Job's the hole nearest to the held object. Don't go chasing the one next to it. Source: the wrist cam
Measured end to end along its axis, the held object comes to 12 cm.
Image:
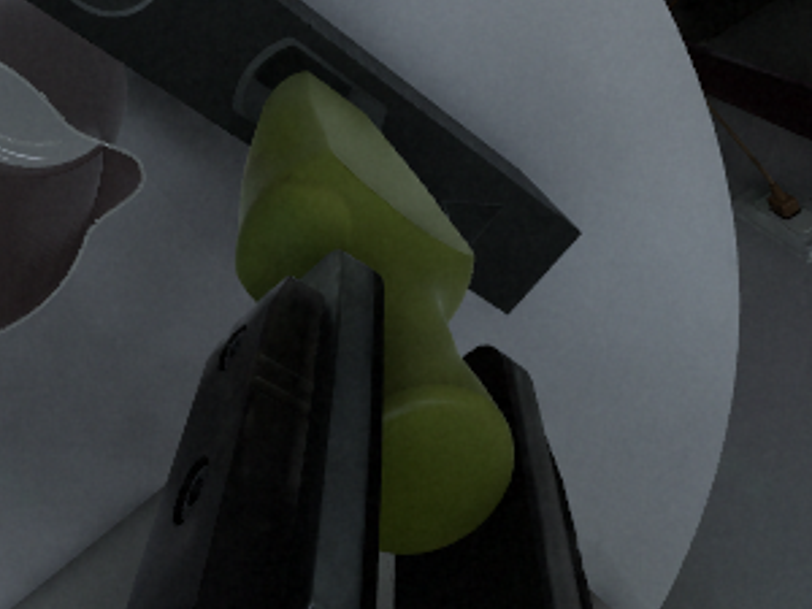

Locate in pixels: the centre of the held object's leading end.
[315, 120]
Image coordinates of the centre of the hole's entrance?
[311, 108]
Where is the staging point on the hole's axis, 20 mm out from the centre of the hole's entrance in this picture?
[319, 134]
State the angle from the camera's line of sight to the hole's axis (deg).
22
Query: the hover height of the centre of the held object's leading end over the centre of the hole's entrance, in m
0.0012
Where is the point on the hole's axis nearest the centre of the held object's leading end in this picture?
[312, 109]
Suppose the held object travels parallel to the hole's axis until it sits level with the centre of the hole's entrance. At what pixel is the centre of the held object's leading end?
[314, 118]
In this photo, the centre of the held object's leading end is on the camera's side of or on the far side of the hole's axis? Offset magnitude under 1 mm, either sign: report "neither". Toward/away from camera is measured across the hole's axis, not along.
Far side
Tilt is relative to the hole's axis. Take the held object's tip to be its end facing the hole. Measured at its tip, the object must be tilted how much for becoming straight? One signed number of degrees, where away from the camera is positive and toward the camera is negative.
-3°
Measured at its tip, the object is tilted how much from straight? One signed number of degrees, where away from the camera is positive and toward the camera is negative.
+3°
